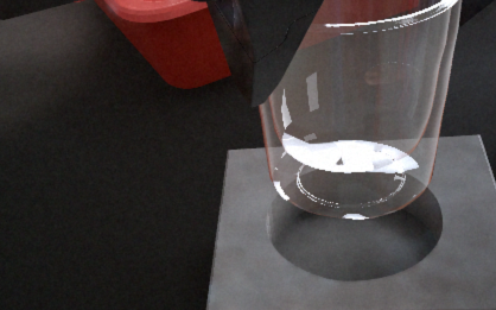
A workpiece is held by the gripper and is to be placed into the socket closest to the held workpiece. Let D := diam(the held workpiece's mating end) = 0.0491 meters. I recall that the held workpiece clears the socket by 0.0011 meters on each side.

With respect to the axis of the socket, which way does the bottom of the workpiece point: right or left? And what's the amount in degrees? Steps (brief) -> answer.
Bottom at (350, 177)
50 mm back along its center line: (348, 15)
If it were straight, that would be at (345, 23)
The difference has a component of 3.0 px right
At about 3.99 px/mm, that's 3.0 / 3.99 = 0.8 mm
Its top leans asin(0.8 / 50) = 1° that way, so its bottom points left
=> 1° left
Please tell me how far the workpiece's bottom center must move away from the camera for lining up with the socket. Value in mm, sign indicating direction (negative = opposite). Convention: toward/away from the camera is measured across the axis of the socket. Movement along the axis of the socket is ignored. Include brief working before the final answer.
Bottom at (350, 177), socket at (353, 216)
Gap along the axis ≈ 8.0 mm
Pushed straight in, it lands at (351, 198)
Its miss has a component of 18.9 px farther from the camera
Scale that way ≈ 2.2 px/mm
Offset = 18.9 / 2.2 = 8.6 mm
=> -8.6
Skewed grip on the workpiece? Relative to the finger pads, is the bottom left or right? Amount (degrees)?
0°
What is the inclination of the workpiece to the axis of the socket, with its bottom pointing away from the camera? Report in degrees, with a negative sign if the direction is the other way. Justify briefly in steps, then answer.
If it were straight, the workpiece would be seen about 51° from end-on
It's seen about 56° from end-on
Its top leans 56 - 51 = 5° farther from the camera, so its bottom points closer to the camera
=> -5
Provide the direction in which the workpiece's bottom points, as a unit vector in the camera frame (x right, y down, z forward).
[0.12, 0.82, 0.55]
